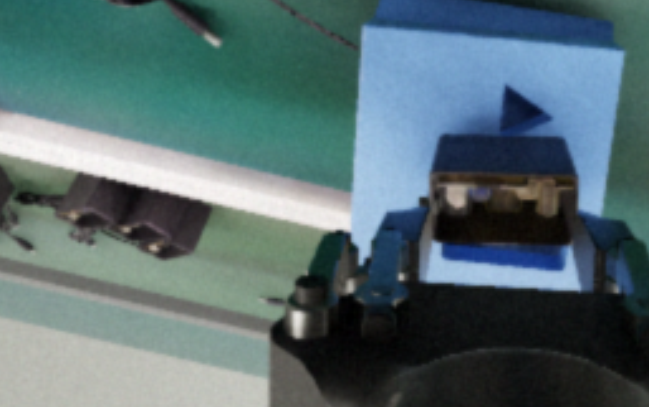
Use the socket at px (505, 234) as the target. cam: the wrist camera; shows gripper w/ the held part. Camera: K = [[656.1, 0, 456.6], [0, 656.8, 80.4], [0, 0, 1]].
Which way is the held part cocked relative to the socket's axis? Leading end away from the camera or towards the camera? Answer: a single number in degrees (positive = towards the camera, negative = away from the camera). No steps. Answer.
2.1
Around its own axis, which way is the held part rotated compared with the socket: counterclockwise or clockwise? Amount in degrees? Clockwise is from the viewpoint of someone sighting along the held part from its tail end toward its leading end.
Counterclockwise, 4.6 degrees
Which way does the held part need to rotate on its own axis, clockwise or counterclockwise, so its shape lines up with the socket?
Clockwise
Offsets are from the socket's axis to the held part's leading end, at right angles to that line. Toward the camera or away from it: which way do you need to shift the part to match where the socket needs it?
Away
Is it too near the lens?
Yes
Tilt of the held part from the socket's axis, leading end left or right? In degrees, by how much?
Right, 0.5 degrees
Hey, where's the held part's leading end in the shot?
[501, 166]
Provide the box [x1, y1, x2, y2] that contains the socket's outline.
[440, 195, 573, 272]
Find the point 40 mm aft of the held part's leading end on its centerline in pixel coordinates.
[503, 209]
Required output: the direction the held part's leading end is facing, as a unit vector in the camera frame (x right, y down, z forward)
[0.05, -0.23, 0.97]
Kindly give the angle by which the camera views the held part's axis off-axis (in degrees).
20.8 degrees
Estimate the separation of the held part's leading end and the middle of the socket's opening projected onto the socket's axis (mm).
4 mm
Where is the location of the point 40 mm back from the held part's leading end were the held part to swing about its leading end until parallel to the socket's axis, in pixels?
[503, 205]
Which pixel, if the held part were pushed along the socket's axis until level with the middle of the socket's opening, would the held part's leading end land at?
[501, 162]
